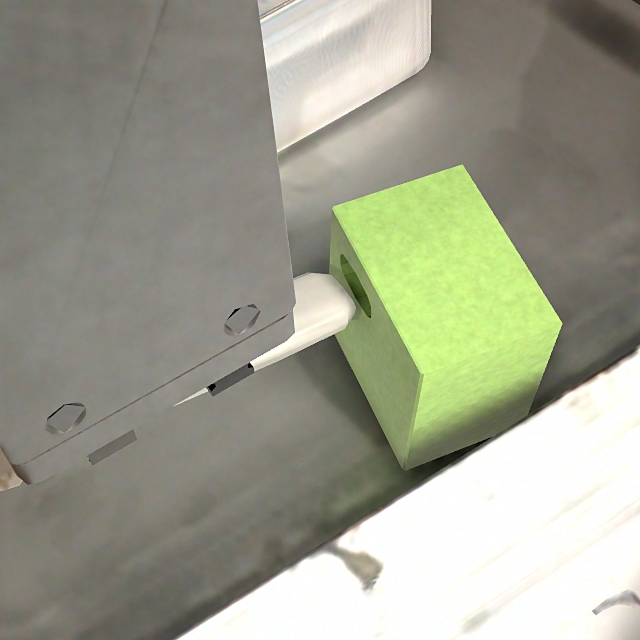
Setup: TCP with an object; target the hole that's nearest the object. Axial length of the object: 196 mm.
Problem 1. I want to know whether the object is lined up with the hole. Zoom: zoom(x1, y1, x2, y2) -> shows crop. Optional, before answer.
zoom(250, 230, 390, 370)
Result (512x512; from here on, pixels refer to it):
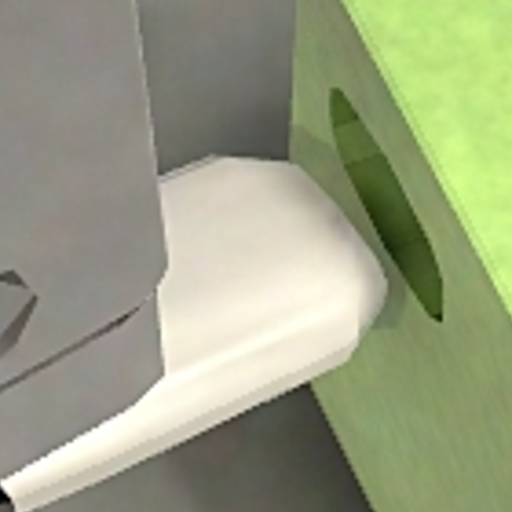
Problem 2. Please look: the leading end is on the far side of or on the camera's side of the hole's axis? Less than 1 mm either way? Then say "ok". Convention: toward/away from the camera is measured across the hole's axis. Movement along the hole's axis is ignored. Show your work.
Leading end at (346, 228), hole at (385, 203)
Gap along the axis ≈ 3.0 mm
Pushed straight in, it lands at (383, 215)
Its miss has a component of 6.3 px away from the camera
Scale that way ≈ 3.45 px/mm
Offset = 6.3 / 3.45 = 1.8 mm
Answer: Far side
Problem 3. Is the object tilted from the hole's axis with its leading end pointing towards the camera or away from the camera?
Away
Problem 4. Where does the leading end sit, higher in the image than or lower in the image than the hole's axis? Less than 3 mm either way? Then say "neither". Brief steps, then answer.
Leading end at (346, 228), hole at (385, 203)
Gap along the axis ≈ 3.0 mm
Pushed straight in, it lands at (383, 215)
Its miss has a component of 10.4 px down in the image
Scale that way ≈ 13.32 px/mm
Offset = 10.4 / 13.32 = 0.8 mm
Answer: neither
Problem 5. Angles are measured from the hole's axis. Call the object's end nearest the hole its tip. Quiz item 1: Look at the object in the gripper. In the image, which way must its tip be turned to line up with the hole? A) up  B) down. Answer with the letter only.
B
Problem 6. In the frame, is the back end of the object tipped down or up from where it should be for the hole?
down
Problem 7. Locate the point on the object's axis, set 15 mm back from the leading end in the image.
(175, 301)
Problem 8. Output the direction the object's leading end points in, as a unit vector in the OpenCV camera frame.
[0.85, -0.37, 0.37]
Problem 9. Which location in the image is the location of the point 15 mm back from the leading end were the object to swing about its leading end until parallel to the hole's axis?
(161, 291)
